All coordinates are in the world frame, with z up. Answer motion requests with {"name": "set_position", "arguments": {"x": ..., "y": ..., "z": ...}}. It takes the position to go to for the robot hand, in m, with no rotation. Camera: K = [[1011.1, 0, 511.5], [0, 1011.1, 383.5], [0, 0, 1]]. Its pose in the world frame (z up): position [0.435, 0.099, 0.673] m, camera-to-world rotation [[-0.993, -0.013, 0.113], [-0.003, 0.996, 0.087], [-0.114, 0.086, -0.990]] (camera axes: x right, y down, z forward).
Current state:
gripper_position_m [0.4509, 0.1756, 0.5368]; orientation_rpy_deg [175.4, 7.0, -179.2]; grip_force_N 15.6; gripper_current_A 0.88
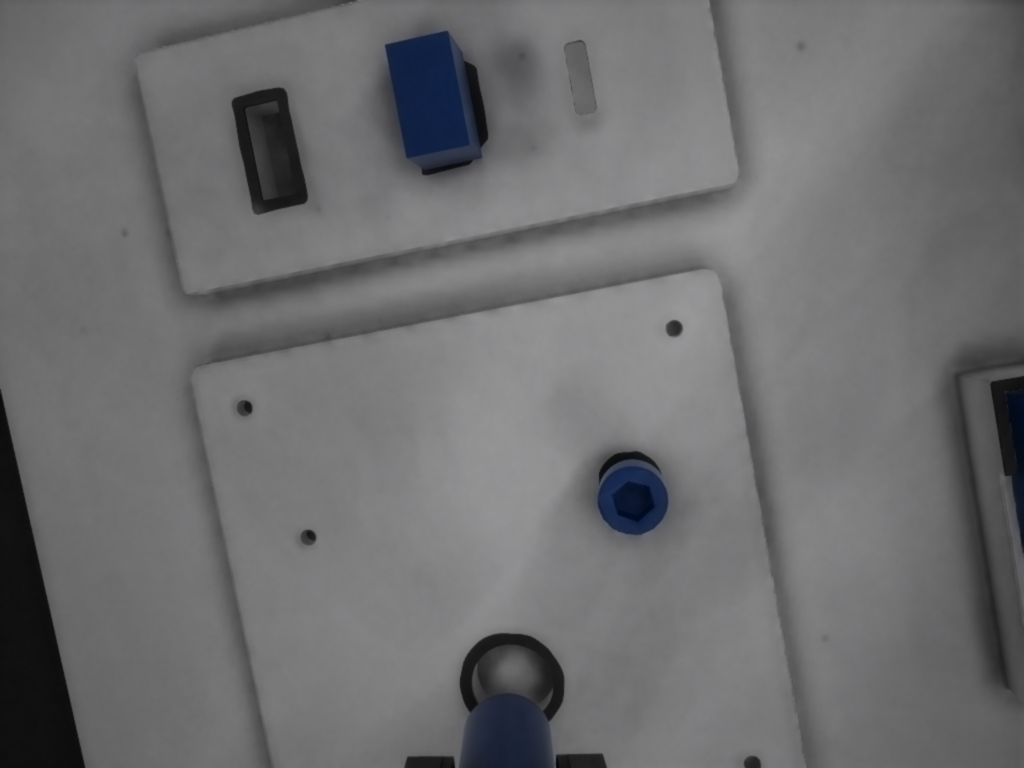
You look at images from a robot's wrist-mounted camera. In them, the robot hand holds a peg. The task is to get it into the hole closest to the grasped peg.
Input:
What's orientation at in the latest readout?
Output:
[175.4, 7.0, -179.2]
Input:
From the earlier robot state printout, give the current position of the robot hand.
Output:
[0.4509, 0.1756, 0.5368]
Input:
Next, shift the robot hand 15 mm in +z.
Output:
{"name": "set_position", "arguments": {"x": 0.4509, "y": 0.1756, "z": 0.5518}}
